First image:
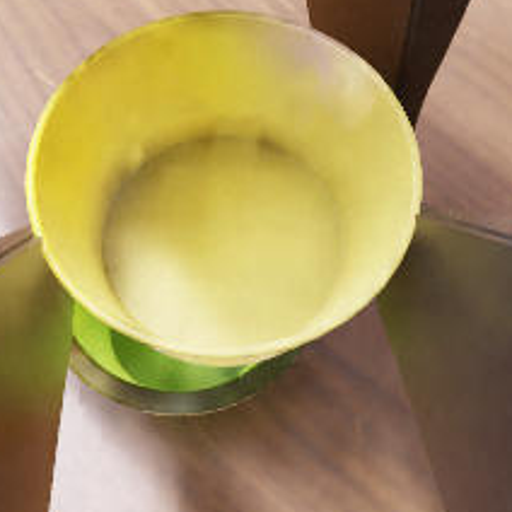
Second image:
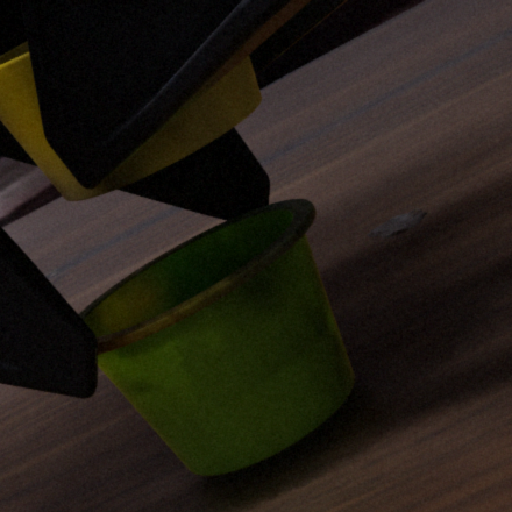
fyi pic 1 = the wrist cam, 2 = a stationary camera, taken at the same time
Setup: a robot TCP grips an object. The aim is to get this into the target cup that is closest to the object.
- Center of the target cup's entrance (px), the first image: [178, 274]
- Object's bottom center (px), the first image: [222, 241]
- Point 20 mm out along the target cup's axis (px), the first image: [173, 230]
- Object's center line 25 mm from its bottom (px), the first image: [224, 169]
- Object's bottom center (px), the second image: [163, 147]
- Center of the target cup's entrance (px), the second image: [184, 270]
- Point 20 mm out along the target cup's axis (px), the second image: [132, 181]
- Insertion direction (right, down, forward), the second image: [0.46, 0.84, 0.29]
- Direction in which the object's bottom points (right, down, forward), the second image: [0.43, 0.84, 0.34]
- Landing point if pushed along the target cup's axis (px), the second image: [220, 247]
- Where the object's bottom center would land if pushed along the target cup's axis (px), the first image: [220, 289]
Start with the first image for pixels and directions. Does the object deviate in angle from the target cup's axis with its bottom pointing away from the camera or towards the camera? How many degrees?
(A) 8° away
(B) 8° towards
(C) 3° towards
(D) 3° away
D
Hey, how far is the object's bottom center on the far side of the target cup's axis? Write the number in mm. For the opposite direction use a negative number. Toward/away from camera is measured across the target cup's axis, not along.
-3.5
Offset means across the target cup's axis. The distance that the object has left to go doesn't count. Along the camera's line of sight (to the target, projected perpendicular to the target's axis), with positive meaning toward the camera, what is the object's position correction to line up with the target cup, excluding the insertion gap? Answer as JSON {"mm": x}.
{"mm": -3.5}
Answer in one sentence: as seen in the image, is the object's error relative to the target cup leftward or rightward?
Its error is rightward.
